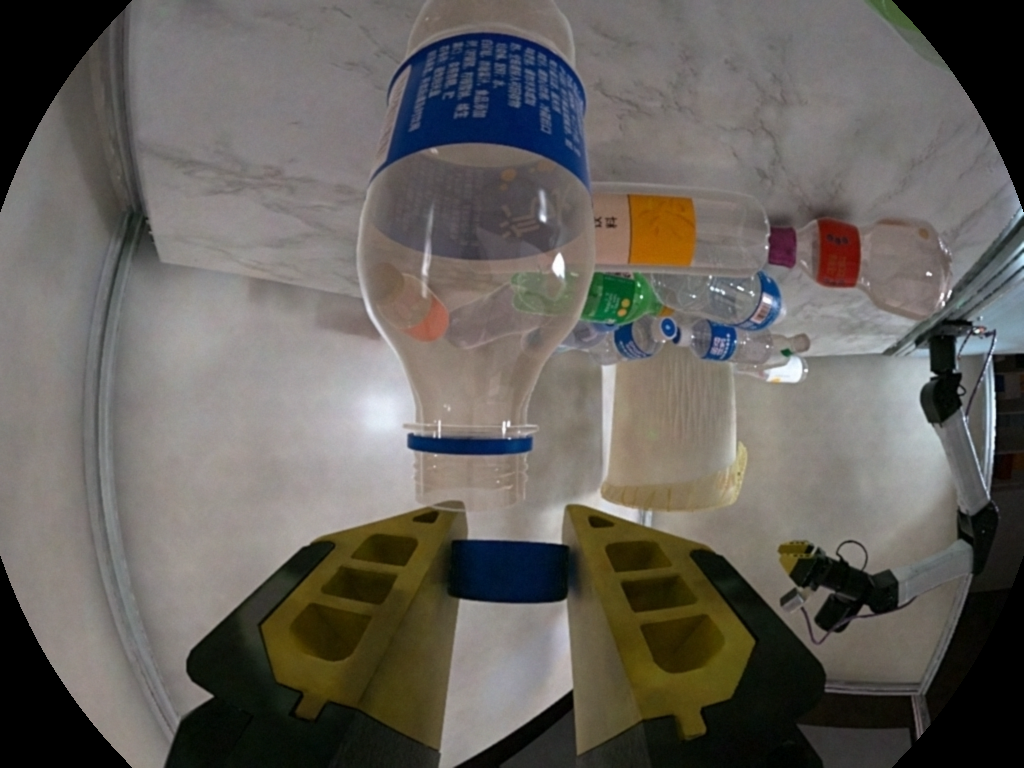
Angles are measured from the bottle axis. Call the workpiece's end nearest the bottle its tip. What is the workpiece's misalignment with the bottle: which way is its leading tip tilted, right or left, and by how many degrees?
Right, 2 degrees
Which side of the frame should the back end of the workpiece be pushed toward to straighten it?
Right
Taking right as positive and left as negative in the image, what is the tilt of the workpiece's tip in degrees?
2°
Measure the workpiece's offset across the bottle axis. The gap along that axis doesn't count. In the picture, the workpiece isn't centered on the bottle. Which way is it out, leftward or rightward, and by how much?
Rightward, 9.0 mm
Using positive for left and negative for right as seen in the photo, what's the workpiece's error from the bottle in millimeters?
-9.0 mm
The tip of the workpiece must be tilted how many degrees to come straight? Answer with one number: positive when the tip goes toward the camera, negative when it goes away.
+25°
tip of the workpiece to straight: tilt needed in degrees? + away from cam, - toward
-25°
